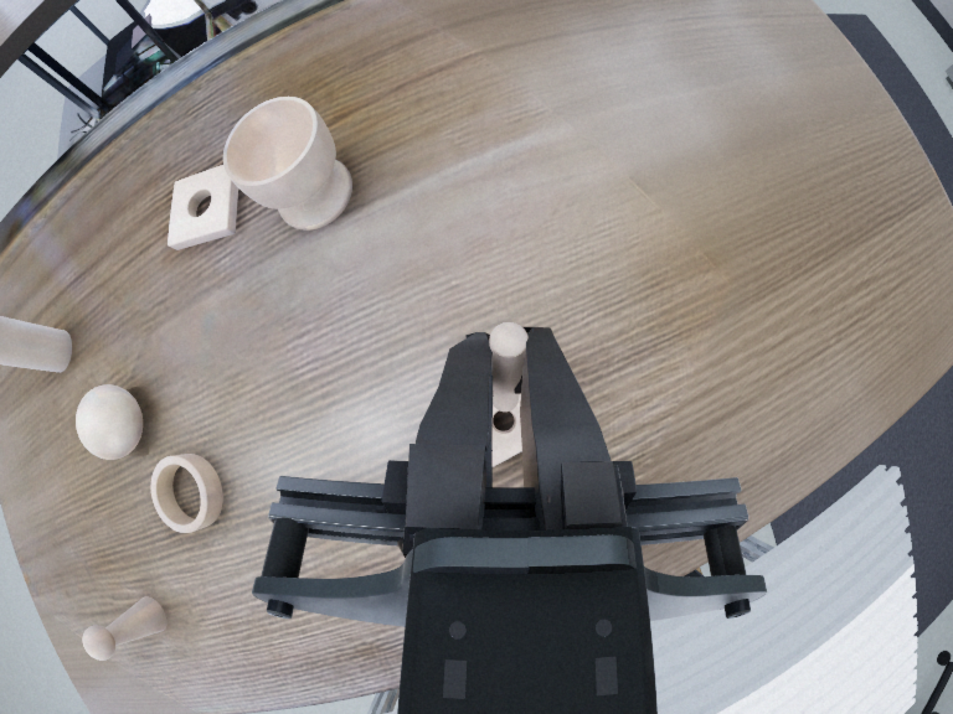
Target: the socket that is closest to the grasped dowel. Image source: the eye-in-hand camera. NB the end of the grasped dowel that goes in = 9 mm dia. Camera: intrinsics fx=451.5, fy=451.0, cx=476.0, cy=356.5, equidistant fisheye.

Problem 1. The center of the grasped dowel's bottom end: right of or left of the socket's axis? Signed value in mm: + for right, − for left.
0.1
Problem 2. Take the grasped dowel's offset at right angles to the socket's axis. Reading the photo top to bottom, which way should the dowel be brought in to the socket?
Toward the bottom
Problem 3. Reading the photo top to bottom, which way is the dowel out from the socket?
Toward the top
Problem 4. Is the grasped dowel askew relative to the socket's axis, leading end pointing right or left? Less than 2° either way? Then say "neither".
neither
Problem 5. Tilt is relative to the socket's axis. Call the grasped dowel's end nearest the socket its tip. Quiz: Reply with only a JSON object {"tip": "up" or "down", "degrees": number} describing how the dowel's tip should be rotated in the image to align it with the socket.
{"tip": "up", "degrees": 16}
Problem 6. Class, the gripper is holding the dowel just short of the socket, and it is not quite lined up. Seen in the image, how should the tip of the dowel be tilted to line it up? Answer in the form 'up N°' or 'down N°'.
up 16°
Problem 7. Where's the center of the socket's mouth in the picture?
[503, 421]
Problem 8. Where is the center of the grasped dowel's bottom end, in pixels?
[505, 399]
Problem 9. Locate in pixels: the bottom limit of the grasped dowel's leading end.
[505, 412]
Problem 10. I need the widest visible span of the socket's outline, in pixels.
24
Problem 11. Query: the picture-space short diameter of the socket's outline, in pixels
24
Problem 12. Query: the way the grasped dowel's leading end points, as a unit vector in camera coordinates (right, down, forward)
[0.05, 0.37, 0.93]
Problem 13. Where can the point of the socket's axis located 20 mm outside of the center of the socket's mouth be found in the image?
[504, 423]
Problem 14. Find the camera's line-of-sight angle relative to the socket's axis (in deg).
2
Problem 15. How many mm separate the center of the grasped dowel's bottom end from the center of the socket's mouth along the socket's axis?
Can't tell exactly from nearly end-on: probably 28 to 48 mm. A side view would help.
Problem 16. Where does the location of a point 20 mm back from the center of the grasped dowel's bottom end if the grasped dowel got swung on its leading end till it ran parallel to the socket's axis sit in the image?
[505, 398]
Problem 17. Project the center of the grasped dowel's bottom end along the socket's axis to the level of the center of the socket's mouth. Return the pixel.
[504, 400]
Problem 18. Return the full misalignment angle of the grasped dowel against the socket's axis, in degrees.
16
